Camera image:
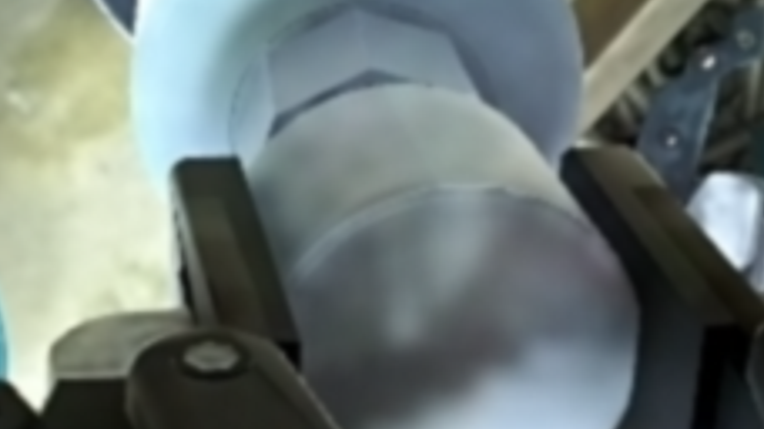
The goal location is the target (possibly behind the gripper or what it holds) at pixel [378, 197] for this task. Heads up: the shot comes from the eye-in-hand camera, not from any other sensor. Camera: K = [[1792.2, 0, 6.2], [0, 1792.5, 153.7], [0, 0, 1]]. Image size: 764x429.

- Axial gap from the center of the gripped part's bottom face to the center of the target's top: 6.0 mm
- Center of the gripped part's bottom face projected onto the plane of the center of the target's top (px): [383, 214]

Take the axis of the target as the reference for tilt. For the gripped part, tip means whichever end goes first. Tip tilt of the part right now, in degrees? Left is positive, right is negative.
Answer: +5.6°

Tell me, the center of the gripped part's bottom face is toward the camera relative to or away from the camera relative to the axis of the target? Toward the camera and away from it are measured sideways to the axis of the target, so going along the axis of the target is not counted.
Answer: Away

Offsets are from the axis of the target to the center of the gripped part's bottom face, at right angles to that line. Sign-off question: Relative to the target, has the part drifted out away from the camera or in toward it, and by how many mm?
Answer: Out away from the camera, 2.0 mm
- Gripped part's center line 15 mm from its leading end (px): [423, 309]
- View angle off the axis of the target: 24.0 deg

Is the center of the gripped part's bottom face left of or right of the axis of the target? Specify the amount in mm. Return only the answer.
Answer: Right, 0.1 mm
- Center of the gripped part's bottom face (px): [389, 240]
